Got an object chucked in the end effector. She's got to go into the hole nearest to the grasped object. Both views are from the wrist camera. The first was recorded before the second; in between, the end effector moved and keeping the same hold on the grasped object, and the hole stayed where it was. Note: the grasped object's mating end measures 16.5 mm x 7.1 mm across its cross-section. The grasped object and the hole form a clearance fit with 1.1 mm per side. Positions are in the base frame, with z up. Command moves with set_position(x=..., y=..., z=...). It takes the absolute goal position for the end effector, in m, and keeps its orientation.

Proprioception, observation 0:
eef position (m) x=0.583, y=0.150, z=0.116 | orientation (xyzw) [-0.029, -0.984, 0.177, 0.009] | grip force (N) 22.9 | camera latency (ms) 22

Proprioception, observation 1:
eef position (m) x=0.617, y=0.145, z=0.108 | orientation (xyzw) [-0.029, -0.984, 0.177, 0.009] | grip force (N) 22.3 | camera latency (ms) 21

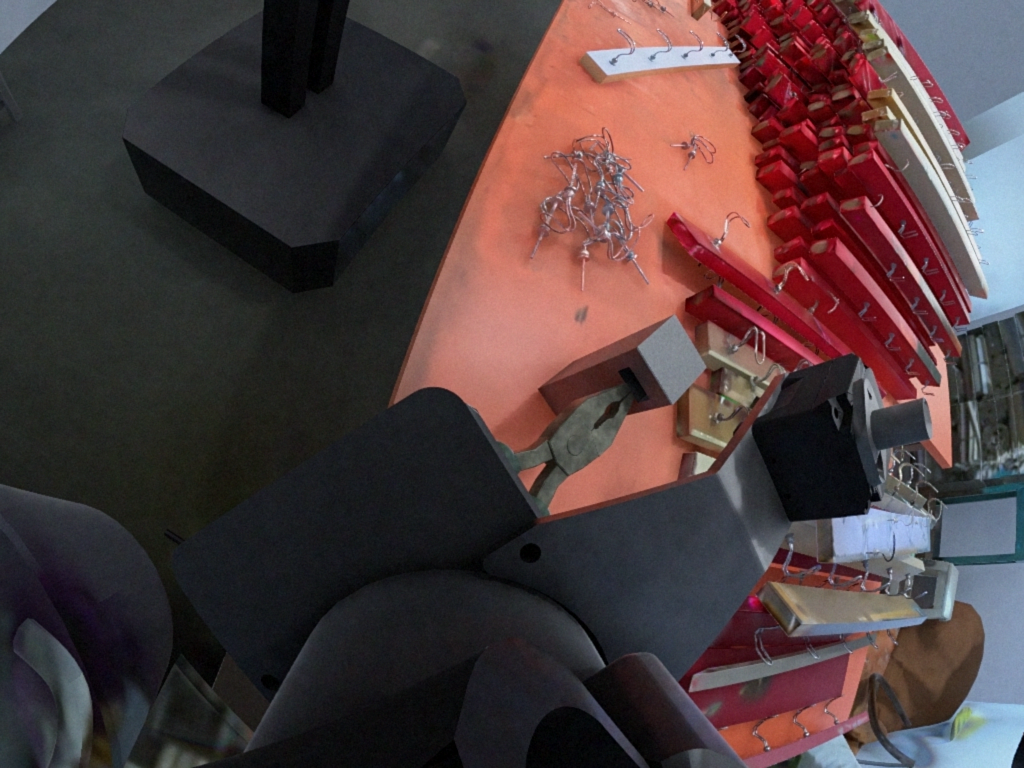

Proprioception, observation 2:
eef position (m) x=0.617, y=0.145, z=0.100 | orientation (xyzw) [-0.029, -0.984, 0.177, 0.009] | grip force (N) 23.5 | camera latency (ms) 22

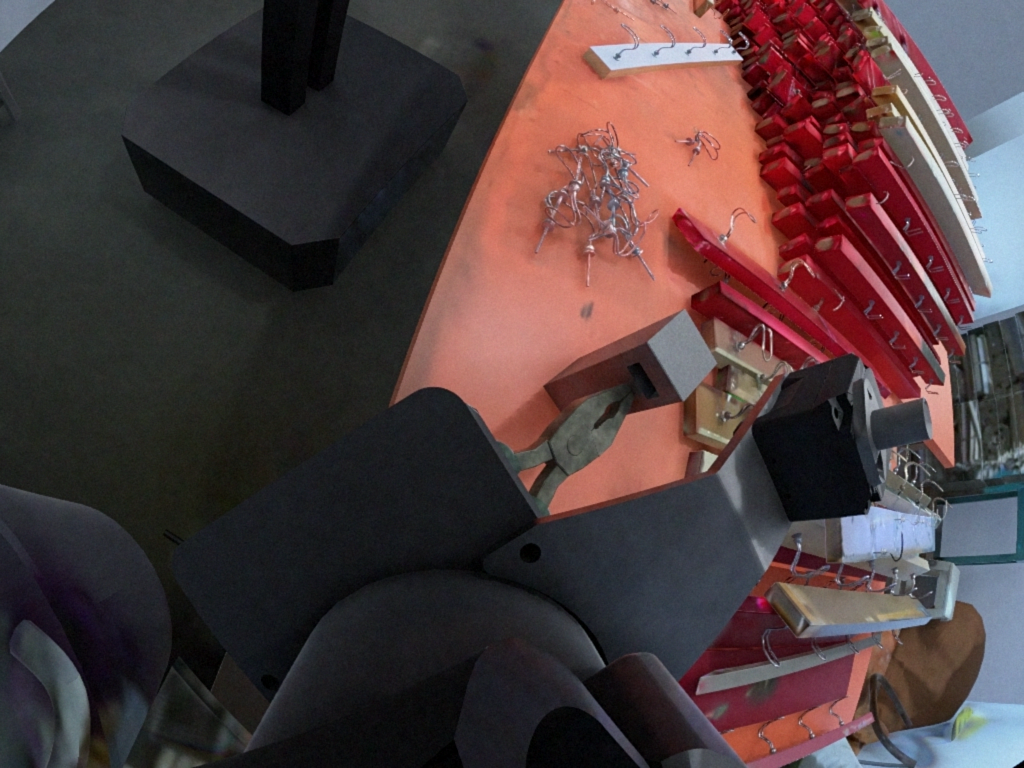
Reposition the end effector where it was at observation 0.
set_position(x=0.583, y=0.150, z=0.116)
